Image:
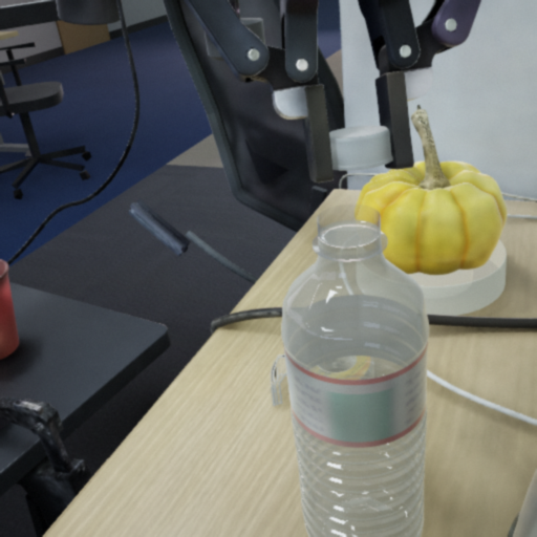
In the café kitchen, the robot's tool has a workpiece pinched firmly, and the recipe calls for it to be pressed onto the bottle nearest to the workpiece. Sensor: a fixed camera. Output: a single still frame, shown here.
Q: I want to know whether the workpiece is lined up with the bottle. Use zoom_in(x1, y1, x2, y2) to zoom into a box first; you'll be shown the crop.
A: zoom_in(250, 120, 420, 290)
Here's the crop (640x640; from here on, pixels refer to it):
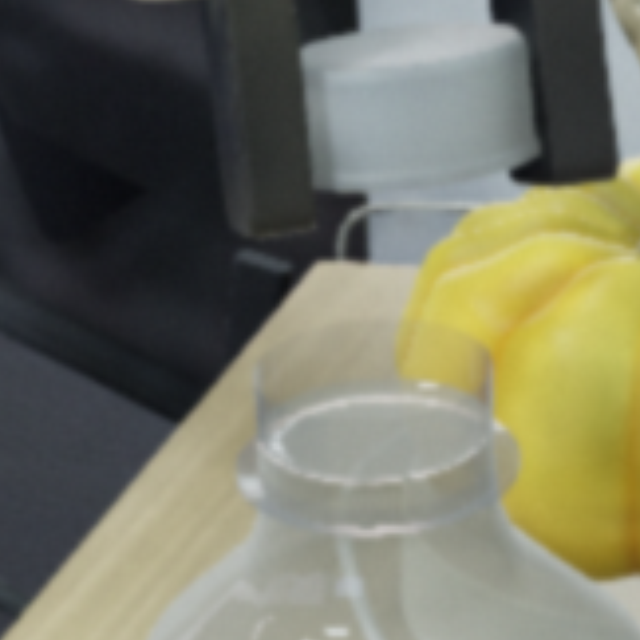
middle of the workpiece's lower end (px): (410, 157)
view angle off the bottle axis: 63.4°
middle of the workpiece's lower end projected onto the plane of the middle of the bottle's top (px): (418, 349)
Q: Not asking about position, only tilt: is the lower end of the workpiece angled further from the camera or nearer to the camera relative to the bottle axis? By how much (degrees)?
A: 7.1° nearer
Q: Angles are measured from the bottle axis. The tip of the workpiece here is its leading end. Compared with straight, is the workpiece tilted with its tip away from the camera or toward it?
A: It's tilted with its tip toward the camera.
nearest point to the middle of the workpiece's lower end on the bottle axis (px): (364, 227)
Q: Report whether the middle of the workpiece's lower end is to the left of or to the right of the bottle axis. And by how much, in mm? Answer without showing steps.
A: 5.2 mm right
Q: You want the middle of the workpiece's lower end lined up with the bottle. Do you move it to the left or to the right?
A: left
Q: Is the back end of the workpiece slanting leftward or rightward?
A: It slants leftward.
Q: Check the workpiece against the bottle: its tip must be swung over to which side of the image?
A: Left
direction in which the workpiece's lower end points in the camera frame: [0.13, 0.92, 0.37]
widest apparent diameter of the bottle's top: 236 px
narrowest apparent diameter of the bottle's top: 105 px
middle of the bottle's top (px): (374, 428)
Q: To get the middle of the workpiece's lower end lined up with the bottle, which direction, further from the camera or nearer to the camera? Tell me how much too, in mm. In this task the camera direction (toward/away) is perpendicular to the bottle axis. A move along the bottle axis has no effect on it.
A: 19.5 mm nearer
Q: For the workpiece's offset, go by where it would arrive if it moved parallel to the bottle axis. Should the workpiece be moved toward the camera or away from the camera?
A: toward the camera
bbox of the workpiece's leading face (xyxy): [278, 125, 546, 192]
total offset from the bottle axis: 20.2 mm
